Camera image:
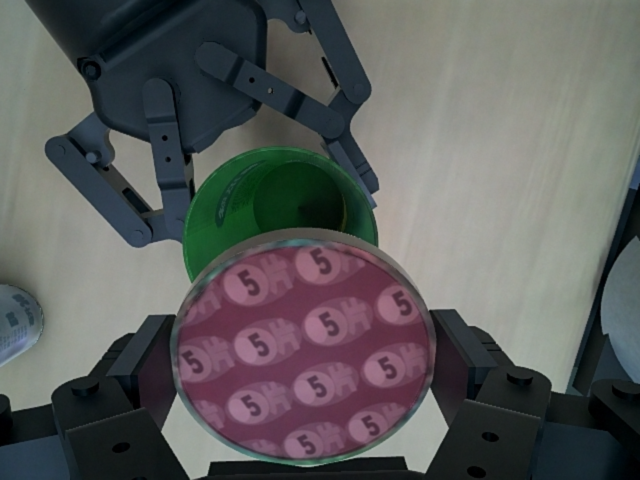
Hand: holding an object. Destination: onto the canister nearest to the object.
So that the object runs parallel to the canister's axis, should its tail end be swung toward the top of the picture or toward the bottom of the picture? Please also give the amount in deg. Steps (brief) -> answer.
Leading end at [304, 346]
10 mm back along its center line: [304, 367]
If it were straight, that would be at [303, 358]
The difference has a component of 9.0 px toward the bottom of the picture
At about 3.68 px/mm, that's 9.0 / 3.68 = 2.4 mm
Its tail end leans asin(2.4 / 10) = 14° that way, so its leading end points toward the top of the picture
Answer: Up, 14 degrees
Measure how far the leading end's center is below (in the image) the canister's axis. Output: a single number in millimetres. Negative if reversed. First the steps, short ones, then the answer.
Leading end at [304, 346], canister at [280, 245]
Gap along the axis ≈ 35.0 mm
Pushed straight on, it lands at [304, 312]
Its miss has a component of 66.7 px toward the bottom of the picture
Scale that way ≈ 2.88 px/mm
Offset = 66.7 / 2.88 = 23.2 mm
Answer: +23.2
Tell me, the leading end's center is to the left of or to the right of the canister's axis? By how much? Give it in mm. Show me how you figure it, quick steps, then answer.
Leading end at [304, 346], canister at [280, 245]
Gap along the axis ≈ 35.0 mm
Pushed straight on, it lands at [304, 312]
Its miss has a component of 23.6 px to the right
Scale that way ≈ 2.94 px/mm
Offset = 23.6 / 2.94 = 8.0 mm
Answer: Right, 8.0 mm
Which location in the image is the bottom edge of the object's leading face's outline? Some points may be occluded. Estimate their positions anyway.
[304, 445]
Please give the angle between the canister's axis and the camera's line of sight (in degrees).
9 degrees
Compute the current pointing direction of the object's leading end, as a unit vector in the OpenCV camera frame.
[-0.03, -0.37, 0.93]
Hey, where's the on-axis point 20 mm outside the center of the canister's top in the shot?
[277, 255]
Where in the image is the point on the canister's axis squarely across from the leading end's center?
[274, 264]
